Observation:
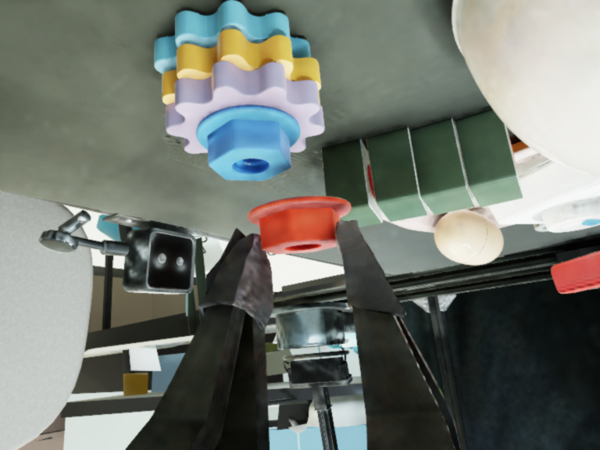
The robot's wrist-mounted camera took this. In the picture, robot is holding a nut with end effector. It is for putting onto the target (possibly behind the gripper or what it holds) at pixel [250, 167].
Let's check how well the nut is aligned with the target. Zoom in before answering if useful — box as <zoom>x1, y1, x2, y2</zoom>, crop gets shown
<zoom>160, 30, 430, 300</zoom>
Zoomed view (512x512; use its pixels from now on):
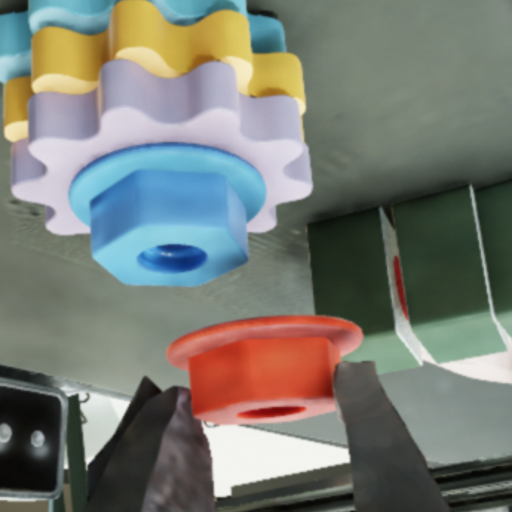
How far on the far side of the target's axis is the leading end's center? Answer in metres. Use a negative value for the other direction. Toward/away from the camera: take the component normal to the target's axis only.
0.0065
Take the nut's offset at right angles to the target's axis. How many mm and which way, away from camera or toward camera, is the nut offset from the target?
6.5 mm away from the camera.
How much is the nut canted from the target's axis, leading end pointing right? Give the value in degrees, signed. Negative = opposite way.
-1
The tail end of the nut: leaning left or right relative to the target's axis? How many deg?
right, 1 deg
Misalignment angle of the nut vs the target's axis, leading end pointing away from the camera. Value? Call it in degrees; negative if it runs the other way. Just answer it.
-5
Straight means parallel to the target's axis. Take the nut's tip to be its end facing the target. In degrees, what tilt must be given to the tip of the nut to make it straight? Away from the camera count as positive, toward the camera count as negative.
+5°
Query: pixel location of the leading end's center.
[263, 340]
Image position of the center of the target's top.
[172, 260]
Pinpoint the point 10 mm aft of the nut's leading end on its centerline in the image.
[269, 395]
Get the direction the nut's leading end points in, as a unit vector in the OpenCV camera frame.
[-0.10, -0.97, 0.20]
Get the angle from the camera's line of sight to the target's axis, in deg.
65 deg
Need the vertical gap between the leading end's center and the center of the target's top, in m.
0.0135 m
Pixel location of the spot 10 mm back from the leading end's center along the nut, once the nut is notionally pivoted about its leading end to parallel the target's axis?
[268, 394]
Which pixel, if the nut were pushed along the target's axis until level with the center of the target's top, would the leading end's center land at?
[257, 270]
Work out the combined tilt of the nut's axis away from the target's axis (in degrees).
5 deg
